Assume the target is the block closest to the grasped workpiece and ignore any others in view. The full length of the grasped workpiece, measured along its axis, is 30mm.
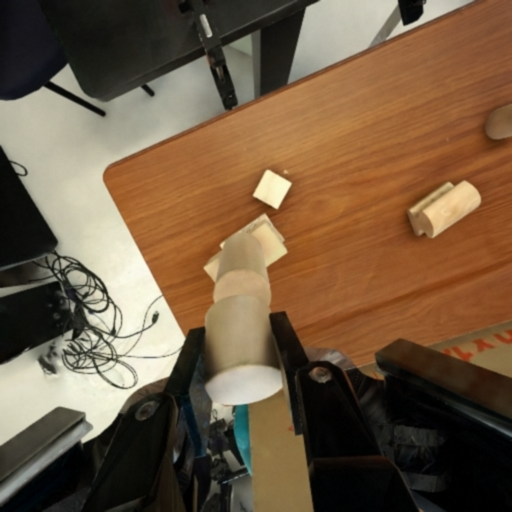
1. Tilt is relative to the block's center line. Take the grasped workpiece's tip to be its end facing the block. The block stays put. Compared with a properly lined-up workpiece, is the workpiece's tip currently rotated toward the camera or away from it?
The tip is rotated 22° toward the camera.
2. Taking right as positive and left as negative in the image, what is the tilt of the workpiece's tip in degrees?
-12°
